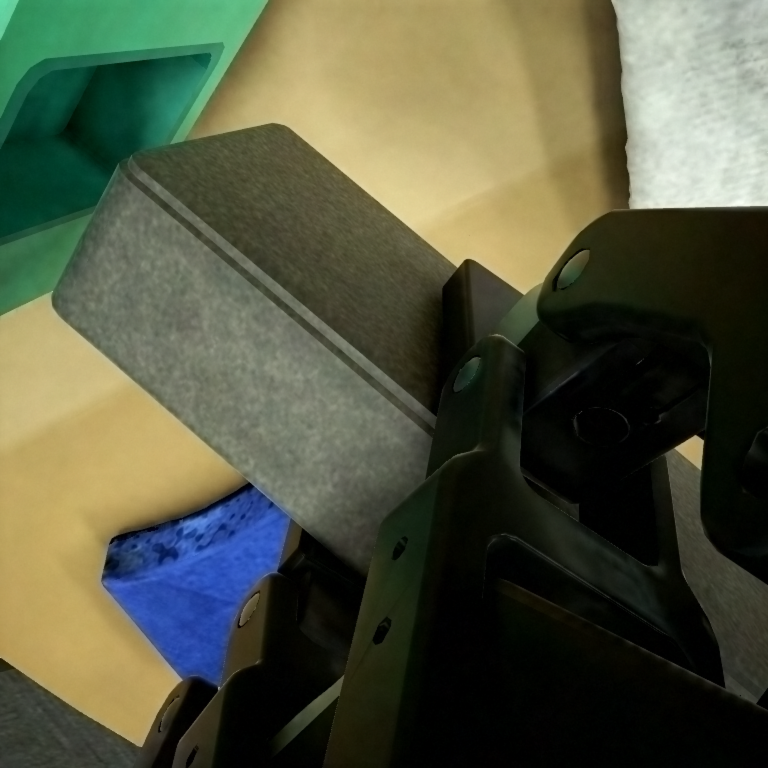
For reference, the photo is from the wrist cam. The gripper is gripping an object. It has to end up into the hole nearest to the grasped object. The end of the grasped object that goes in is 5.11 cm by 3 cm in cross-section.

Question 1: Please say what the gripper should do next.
Swing the object's tail end 4.4 degrees farther from the camera, pivoting on its leading end. Then guide it straight in.

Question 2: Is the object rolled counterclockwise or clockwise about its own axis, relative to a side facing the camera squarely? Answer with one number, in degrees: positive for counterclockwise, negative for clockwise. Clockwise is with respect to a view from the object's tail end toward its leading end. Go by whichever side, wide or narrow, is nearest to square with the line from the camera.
27.6
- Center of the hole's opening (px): (97, 143)
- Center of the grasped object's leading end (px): (169, 201)
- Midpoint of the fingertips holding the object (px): (434, 387)
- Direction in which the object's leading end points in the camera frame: [-0.77, -0.64, 0.03]
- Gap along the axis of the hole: 14.9 mm
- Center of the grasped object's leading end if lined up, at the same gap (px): (168, 202)
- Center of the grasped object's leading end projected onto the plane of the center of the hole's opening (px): (98, 143)
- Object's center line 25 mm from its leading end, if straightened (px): (286, 297)
